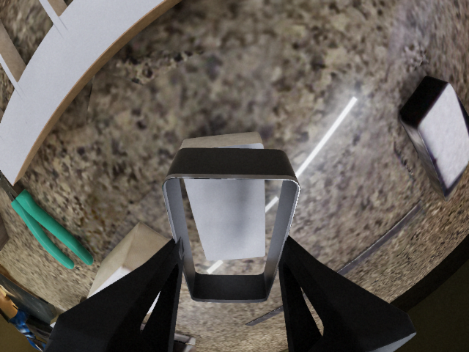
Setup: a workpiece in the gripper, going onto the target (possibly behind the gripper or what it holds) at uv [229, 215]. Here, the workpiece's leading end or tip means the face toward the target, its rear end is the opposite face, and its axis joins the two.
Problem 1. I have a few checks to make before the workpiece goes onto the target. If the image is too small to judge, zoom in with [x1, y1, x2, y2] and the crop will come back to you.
[170, 80, 420, 330]
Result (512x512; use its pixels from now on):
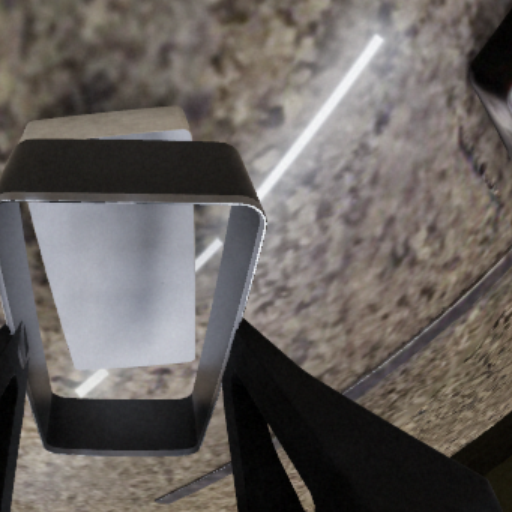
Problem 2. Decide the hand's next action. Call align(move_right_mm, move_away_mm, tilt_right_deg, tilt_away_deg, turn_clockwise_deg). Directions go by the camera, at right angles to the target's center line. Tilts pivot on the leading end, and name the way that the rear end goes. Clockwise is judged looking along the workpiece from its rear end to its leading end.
align(-0.6, 8.7, 1, -2, -7)
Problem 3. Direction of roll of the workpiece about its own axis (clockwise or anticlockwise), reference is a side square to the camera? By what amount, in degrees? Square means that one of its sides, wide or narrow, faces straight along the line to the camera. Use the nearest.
0.3° clockwise
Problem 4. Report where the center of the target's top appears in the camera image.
(121, 276)
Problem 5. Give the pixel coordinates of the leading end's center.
(123, 306)
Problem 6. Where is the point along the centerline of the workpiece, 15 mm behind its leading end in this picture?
(123, 348)
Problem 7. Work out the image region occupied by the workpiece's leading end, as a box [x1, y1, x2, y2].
[7, 138, 244, 399]
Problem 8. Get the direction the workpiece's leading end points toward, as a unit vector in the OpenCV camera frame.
[-0.01, -0.55, 0.83]
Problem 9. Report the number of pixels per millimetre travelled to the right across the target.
3.0
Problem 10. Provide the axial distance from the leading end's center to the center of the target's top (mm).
22.4
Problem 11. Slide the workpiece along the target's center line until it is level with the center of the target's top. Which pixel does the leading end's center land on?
(122, 256)
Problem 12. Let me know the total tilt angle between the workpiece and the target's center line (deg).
2.1
